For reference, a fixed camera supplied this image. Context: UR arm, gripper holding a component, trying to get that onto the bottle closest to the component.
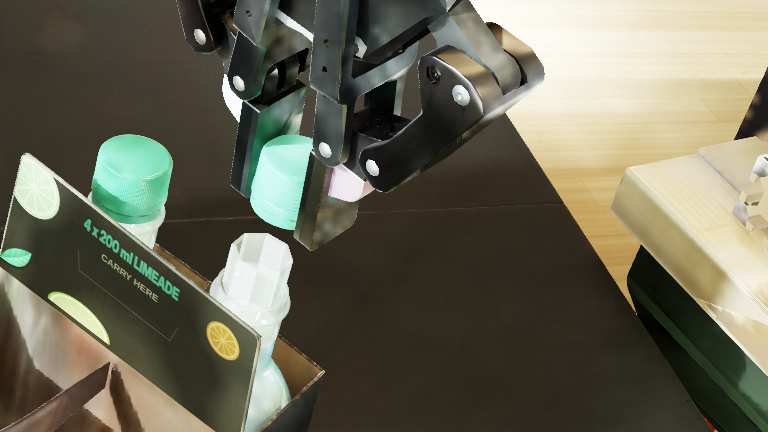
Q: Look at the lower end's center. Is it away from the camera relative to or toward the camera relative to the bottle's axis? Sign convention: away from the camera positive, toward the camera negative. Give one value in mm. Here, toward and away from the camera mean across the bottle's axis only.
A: 7
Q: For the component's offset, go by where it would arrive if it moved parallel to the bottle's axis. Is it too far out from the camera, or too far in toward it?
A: Too far out from the camera, 7 mm.
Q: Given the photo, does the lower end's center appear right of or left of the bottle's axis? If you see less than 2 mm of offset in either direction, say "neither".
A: right
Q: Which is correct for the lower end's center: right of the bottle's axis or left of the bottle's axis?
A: right
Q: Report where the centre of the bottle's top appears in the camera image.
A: (262, 252)
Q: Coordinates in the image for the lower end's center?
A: (288, 205)
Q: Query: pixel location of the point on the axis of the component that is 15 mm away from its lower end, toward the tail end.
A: (297, 168)
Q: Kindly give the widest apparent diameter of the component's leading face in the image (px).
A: 77 px
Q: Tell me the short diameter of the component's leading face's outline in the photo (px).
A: 46 px
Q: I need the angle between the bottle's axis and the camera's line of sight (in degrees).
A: 51°
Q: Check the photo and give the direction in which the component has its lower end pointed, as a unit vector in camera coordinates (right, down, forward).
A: [-0.23, 0.77, 0.59]
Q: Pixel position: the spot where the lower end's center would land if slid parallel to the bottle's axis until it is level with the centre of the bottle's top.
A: (278, 242)
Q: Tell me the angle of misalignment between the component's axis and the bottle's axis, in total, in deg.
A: 1°
